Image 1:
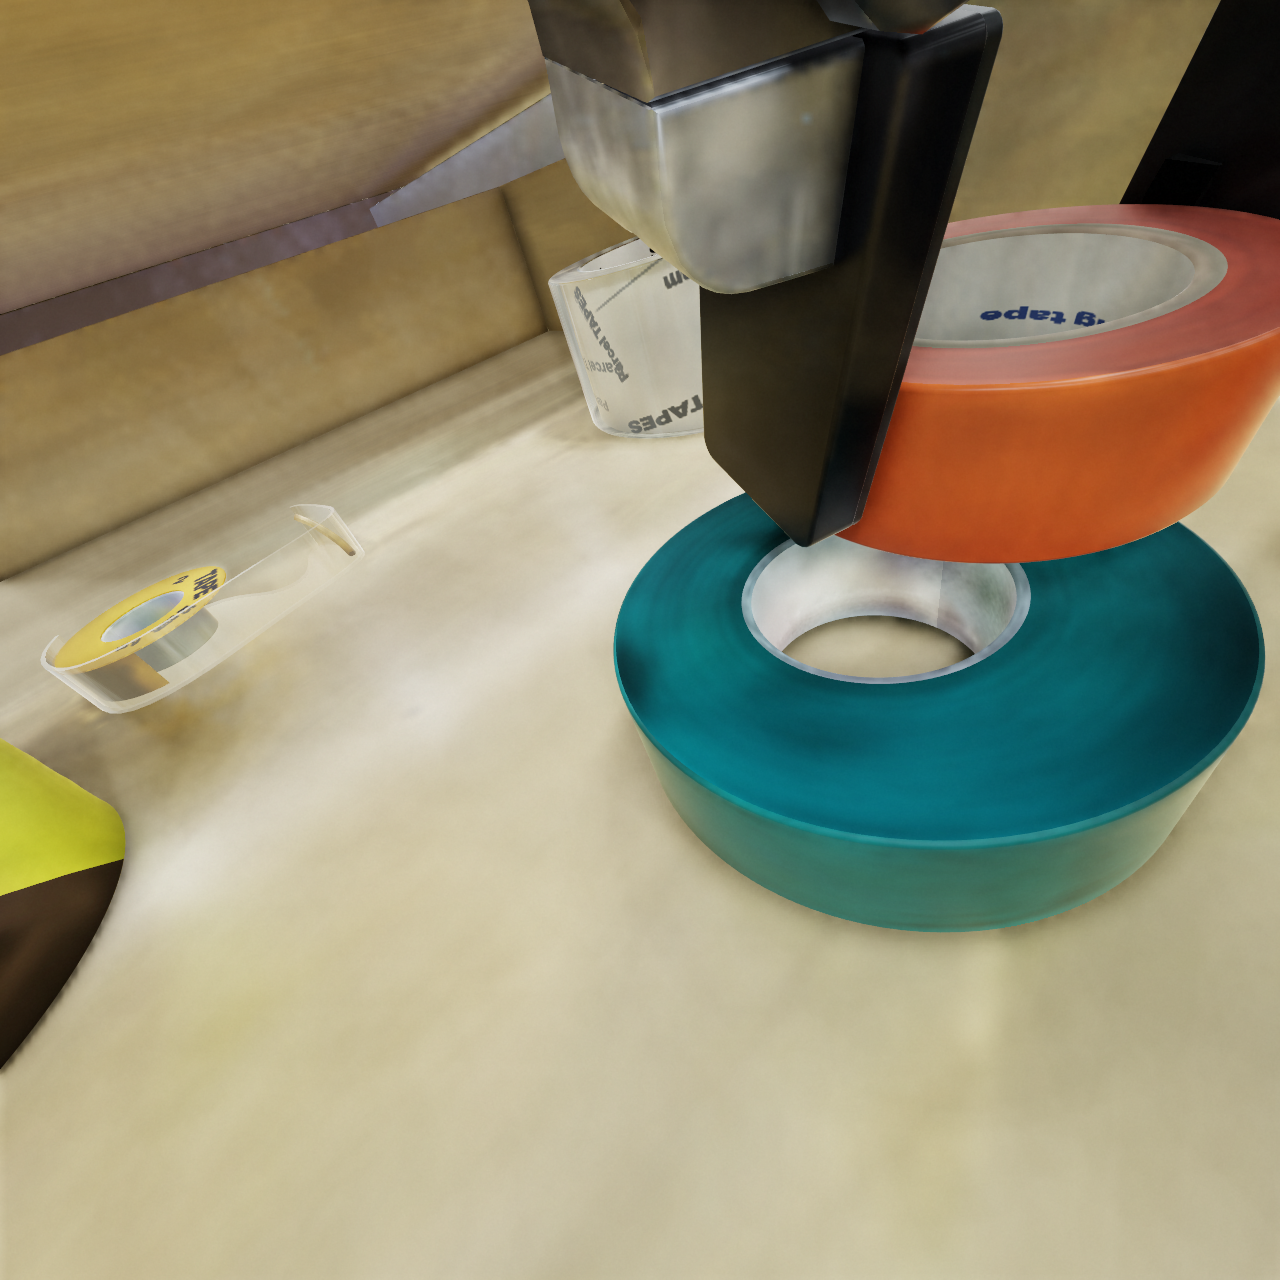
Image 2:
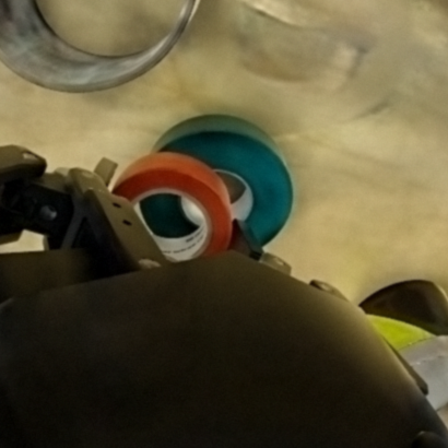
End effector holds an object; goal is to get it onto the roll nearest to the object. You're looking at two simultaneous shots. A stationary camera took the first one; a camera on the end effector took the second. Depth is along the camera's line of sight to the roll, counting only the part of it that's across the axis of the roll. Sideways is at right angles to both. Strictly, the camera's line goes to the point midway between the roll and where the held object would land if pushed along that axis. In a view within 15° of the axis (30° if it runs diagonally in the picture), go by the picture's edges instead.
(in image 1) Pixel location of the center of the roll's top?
(872, 584)
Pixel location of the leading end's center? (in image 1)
(965, 438)
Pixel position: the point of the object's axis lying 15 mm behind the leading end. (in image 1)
(993, 315)
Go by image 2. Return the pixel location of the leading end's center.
(170, 207)
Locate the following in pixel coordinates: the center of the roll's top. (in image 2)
(215, 202)
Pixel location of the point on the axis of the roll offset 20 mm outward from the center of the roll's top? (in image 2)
(215, 228)
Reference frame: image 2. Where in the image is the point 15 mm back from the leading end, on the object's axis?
(167, 224)
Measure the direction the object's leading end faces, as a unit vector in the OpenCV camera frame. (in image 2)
[0.01, -0.46, 0.89]
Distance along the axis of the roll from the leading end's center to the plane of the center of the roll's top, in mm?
11 mm
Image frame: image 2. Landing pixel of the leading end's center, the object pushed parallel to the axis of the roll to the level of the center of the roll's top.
(172, 194)
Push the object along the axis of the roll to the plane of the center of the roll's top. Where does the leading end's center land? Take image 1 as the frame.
(957, 510)
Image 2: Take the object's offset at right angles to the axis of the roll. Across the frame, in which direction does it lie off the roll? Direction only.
left
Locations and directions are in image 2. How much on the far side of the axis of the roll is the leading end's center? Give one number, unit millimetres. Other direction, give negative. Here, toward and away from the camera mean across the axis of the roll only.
-2
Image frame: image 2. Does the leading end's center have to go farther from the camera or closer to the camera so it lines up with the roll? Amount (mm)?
Farther, 2 mm
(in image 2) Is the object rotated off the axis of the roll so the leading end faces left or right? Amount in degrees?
Left, 1.3°
